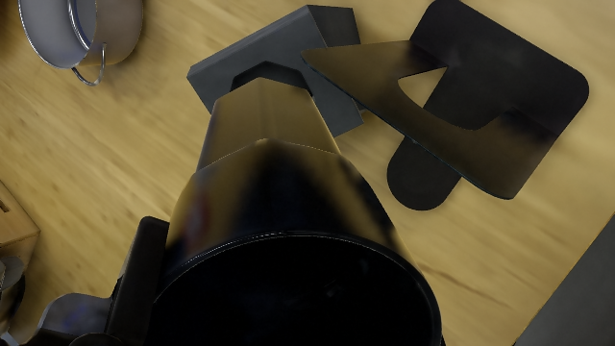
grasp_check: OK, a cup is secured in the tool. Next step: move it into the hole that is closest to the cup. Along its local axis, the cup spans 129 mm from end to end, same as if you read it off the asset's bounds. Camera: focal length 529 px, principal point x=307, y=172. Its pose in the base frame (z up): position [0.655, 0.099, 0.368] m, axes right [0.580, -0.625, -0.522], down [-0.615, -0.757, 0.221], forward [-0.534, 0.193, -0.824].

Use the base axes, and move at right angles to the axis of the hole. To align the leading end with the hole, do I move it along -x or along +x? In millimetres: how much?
-x, 21.4 mm

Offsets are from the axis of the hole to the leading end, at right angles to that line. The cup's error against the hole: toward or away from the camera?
Toward

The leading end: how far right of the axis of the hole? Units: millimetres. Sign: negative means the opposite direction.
-2.0

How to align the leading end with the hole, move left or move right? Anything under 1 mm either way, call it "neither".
right

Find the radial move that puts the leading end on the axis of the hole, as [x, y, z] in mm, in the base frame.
[-21.4, -16.0, -6.2]

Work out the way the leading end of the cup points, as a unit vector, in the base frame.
[-0.23, 0.61, -0.76]
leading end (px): x=266, y=134
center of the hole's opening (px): x=270, y=104
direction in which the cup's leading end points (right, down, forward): [-0.11, -0.49, 0.86]
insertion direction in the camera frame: [-0.06, -0.49, 0.87]
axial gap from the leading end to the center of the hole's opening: 104.6 mm
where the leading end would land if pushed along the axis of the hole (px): x=267, y=63
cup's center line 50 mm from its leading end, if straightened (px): x=265, y=190
